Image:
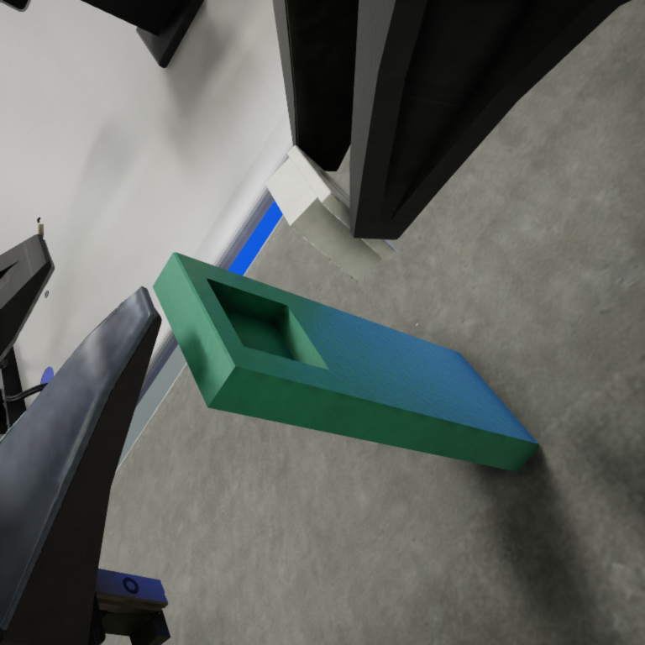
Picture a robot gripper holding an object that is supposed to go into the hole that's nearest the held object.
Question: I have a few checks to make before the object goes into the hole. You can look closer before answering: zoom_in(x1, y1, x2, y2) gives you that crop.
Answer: zoom_in(120, 100, 410, 390)
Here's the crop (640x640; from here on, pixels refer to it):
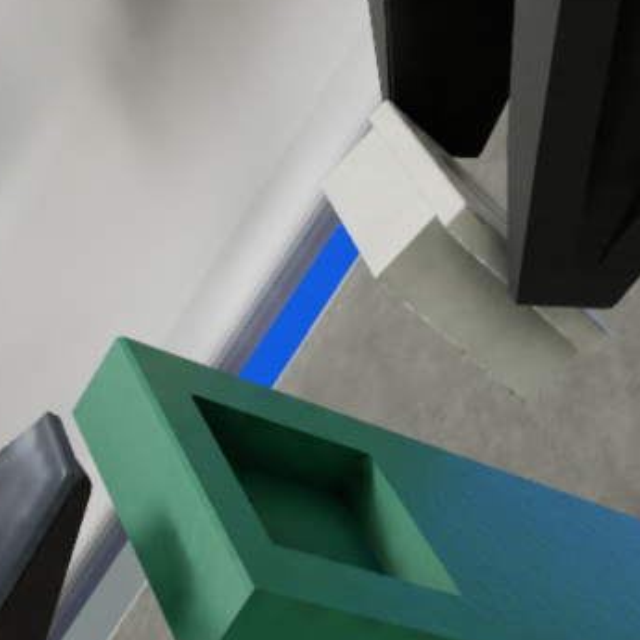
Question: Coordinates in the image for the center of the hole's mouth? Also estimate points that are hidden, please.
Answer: (325, 494)
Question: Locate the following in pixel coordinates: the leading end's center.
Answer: (420, 292)
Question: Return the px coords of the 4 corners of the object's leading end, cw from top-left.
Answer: (318, 184), (459, 304), (526, 405), (374, 278)
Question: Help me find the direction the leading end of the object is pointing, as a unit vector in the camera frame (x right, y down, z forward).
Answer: [-0.69, 0.69, 0.21]
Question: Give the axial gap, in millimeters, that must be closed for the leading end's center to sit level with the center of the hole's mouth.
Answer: 24 mm
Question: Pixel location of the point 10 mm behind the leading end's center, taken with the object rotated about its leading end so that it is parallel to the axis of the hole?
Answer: (475, 210)
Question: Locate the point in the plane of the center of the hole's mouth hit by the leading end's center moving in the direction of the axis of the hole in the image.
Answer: (296, 478)
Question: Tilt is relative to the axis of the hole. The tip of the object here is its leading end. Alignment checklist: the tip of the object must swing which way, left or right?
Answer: right
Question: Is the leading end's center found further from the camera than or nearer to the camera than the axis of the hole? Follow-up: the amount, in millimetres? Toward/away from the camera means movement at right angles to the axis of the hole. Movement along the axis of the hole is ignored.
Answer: Nearer, 1 mm
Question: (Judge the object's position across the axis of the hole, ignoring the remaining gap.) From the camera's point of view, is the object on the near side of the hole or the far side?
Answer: The near side.
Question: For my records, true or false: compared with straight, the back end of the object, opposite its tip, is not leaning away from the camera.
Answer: False
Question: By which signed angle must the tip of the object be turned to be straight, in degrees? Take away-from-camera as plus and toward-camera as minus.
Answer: +6.6°
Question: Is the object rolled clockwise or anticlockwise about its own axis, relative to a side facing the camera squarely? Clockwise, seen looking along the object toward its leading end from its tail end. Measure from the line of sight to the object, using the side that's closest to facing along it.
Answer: Anticlockwise
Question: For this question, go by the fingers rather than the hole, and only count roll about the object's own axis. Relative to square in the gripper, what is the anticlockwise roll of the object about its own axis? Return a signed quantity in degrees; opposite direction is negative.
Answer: -7.2
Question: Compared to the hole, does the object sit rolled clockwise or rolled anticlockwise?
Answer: Clockwise
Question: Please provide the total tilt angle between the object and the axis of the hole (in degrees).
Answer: 12.1°
